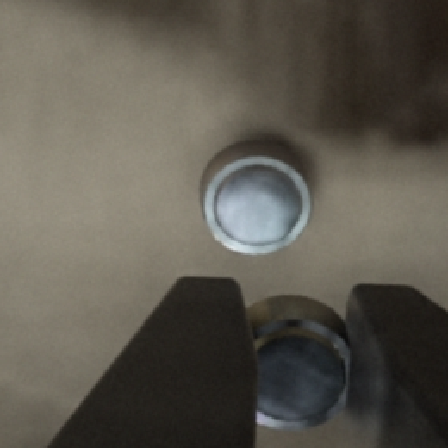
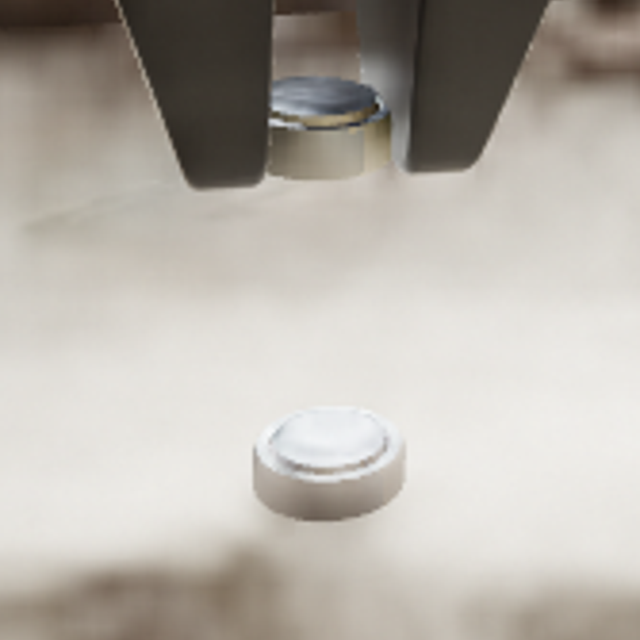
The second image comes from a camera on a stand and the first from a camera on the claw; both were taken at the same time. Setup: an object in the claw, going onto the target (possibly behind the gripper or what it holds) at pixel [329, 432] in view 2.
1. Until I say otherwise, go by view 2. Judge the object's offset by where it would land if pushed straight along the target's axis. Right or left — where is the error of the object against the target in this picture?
Left
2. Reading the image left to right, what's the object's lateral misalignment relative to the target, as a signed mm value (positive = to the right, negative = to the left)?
-0.7 mm
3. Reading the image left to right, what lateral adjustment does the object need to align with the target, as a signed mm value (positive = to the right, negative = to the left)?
+0.7 mm
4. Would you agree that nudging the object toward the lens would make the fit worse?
No
